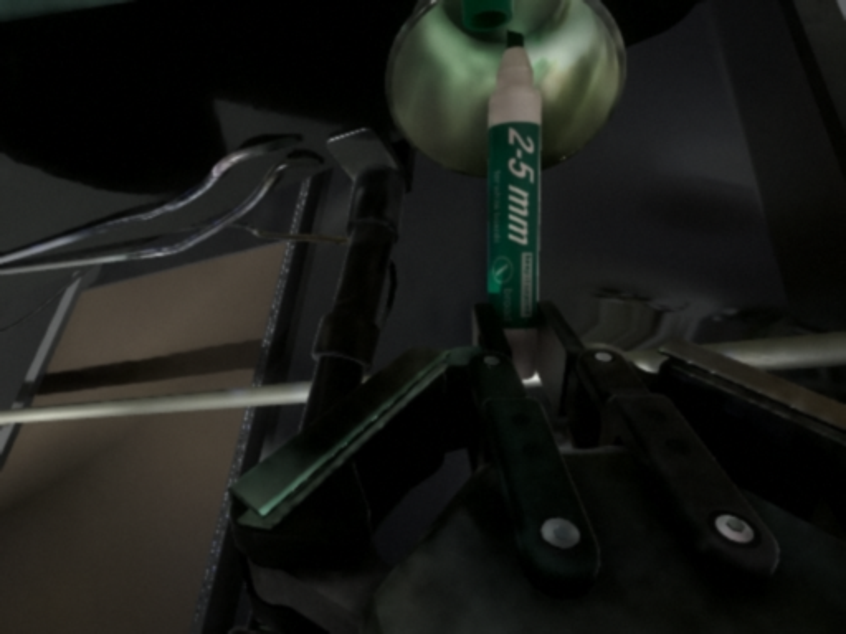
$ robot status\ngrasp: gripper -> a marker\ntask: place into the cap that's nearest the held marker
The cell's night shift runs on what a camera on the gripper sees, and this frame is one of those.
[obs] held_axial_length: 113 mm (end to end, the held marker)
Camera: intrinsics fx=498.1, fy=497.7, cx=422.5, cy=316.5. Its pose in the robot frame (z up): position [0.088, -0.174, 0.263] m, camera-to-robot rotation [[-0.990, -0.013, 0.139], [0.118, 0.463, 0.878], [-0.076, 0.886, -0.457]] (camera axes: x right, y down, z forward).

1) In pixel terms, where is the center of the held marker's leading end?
[513, 30]
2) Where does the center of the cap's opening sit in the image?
[487, 20]
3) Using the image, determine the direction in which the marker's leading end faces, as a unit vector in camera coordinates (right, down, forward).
[-0.01, -0.99, -0.10]
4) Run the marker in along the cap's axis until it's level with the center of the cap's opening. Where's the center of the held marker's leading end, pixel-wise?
[512, 12]
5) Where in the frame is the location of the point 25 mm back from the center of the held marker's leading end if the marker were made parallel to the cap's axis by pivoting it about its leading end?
[516, 111]
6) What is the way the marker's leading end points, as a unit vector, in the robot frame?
[0.01, -0.55, -0.83]
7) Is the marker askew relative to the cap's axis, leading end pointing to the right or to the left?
Right
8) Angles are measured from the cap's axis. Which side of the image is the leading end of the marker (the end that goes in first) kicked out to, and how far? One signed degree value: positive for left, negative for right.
-3°
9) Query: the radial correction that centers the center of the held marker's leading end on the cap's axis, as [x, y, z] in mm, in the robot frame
[7.9, 3.0, -1.5]
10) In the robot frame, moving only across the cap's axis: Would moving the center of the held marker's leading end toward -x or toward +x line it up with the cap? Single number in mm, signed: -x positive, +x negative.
-8
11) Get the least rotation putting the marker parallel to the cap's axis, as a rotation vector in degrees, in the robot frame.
[-1, -3, 2]
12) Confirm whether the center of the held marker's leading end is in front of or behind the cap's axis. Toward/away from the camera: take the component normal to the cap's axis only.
In front
